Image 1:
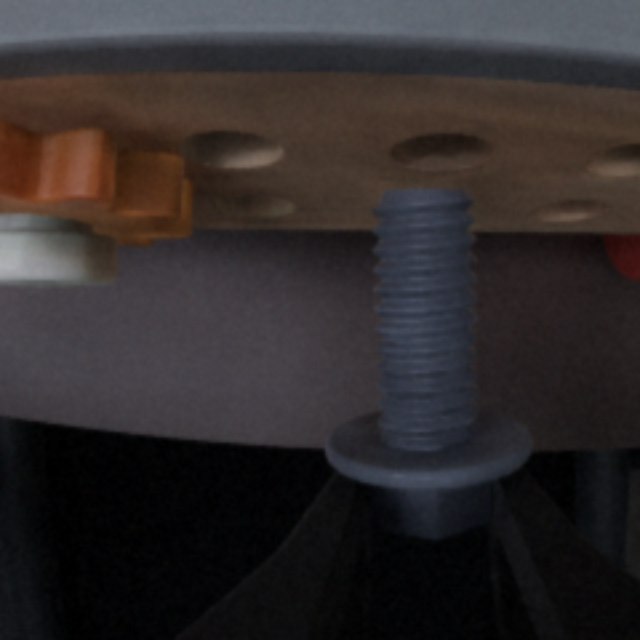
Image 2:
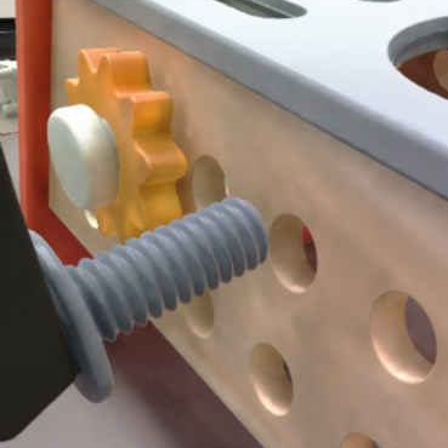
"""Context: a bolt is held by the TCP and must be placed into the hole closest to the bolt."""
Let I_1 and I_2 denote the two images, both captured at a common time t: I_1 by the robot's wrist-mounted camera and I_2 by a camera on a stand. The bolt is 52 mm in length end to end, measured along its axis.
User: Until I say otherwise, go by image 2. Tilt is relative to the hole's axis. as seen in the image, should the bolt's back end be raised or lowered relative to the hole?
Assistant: it should be raised.

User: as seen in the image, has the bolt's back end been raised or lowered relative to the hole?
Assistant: it's been lowered.

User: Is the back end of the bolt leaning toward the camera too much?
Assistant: No

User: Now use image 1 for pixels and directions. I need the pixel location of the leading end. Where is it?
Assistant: (426, 190)

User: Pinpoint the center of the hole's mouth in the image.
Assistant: (441, 153)

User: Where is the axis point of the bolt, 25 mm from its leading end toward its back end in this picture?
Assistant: (429, 352)

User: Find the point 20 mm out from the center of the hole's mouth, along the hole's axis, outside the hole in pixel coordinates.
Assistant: (445, 272)

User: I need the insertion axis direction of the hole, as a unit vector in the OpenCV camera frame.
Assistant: [-0.02, -0.97, 0.22]

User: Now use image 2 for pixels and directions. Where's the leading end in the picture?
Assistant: (253, 227)

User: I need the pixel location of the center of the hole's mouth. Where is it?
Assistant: (291, 253)

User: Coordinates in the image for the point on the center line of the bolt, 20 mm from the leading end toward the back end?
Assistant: (165, 268)

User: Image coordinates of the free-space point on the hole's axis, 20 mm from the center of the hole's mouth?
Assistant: (209, 271)

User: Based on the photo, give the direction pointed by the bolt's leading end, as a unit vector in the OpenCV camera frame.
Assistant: [0.72, -0.37, 0.58]

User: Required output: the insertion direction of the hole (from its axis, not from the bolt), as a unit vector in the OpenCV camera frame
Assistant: [0.71, -0.14, 0.69]

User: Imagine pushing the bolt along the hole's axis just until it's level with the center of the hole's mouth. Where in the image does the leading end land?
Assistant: (286, 221)

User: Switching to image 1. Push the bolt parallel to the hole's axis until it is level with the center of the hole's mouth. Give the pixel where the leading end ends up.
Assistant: (425, 139)

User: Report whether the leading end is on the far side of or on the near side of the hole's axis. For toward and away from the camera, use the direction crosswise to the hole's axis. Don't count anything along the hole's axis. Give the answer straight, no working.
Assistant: near side

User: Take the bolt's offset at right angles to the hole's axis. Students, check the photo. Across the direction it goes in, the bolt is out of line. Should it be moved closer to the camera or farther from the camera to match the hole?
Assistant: Farther
